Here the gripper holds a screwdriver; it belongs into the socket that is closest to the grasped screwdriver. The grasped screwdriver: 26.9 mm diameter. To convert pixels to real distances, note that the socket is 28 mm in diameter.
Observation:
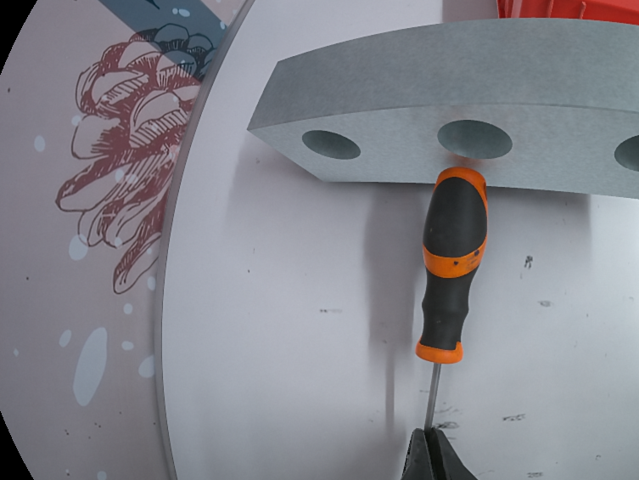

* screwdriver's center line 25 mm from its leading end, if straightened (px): (454, 224)
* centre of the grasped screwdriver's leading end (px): (463, 168)
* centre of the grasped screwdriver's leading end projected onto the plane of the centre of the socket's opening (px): (464, 165)

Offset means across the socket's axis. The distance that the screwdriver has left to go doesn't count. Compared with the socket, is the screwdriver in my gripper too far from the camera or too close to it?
It's too far from the camera.
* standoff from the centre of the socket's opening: 2 mm
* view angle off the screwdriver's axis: 73°

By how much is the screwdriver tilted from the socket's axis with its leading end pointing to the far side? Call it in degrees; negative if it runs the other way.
-8

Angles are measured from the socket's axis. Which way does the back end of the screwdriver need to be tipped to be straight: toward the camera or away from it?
The back end needs to be tipped toward the camera.
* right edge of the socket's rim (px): (512, 147)
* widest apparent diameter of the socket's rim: 75 px
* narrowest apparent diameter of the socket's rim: 38 px
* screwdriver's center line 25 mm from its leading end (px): (456, 226)
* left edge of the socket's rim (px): (436, 136)
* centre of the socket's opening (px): (474, 141)

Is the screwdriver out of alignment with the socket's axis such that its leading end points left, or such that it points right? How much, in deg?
left, 1°
